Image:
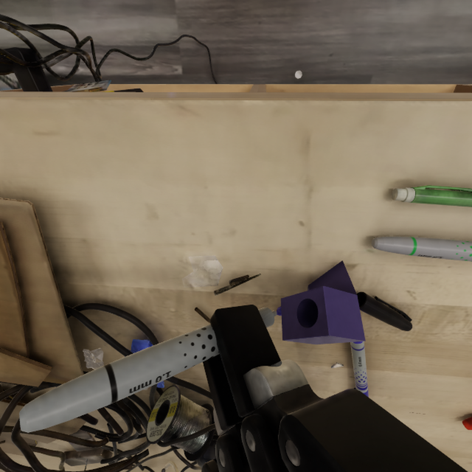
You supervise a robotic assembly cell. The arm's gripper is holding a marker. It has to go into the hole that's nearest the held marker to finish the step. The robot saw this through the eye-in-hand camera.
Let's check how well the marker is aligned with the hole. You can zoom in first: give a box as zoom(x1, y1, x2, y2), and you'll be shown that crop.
zoom(240, 250, 340, 350)
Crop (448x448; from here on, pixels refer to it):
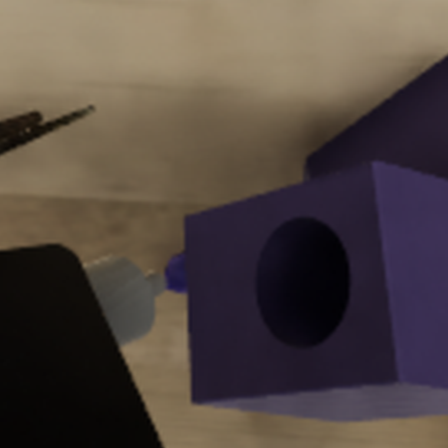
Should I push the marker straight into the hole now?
No. Swing the marker's back end 22° toward the top of the picture and 9° away from the viewer, pivoting on its leading end. Shift the marker 3 mm toward the top of the picture and 3 mm toward the viewer. Then guide it straight in.
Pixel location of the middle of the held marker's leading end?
(162, 280)
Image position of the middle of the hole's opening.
(300, 281)
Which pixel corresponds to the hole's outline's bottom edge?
(293, 347)
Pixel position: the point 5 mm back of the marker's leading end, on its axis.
(133, 292)
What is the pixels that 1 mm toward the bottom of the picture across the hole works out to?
8.3
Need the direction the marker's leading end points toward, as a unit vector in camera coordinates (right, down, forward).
[0.77, -0.09, 0.64]
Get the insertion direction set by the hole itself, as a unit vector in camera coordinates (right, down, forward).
[0.85, 0.28, 0.45]
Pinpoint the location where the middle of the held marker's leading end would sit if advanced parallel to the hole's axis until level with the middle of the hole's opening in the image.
(282, 302)
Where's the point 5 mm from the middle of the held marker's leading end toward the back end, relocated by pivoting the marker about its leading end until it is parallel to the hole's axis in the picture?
(129, 274)
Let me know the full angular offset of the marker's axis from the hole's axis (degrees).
24°
